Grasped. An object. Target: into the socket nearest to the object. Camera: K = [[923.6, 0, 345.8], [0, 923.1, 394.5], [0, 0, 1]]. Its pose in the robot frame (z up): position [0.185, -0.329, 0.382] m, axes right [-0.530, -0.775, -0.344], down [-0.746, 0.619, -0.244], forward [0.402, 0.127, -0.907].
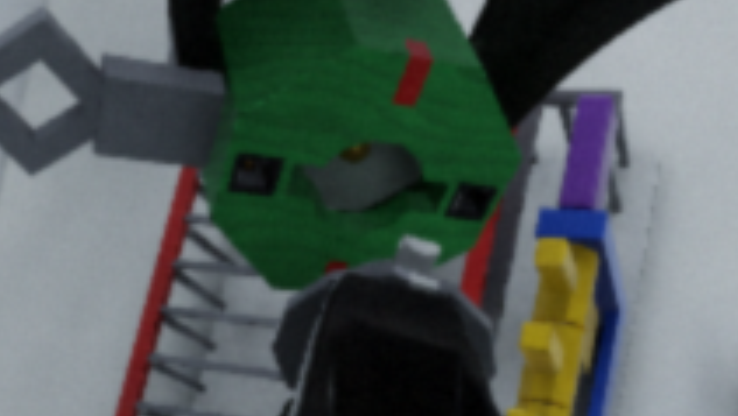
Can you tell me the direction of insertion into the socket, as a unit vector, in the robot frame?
[0.93, -0.24, -0.28]
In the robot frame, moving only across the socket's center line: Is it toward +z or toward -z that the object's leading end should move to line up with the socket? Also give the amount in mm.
-z, 5.6 mm
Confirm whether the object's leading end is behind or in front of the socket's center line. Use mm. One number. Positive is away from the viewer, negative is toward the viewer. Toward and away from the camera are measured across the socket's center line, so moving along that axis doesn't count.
-5.3
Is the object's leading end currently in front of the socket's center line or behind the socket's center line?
In front
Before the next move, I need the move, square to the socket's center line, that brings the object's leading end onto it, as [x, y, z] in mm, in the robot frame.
[-2.1, -1.7, -5.6]
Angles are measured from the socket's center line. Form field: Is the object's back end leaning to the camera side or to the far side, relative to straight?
The back end leans 9° to the camera side.
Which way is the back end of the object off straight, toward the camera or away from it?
Toward the camera, by 9°.
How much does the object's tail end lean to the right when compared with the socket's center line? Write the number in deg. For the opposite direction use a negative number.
-16
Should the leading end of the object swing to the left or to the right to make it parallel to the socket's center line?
Left
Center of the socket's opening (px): (367,188)
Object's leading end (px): (389,301)
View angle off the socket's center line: 42 degrees
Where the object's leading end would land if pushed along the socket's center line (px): (348,176)
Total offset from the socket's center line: 6.2 mm
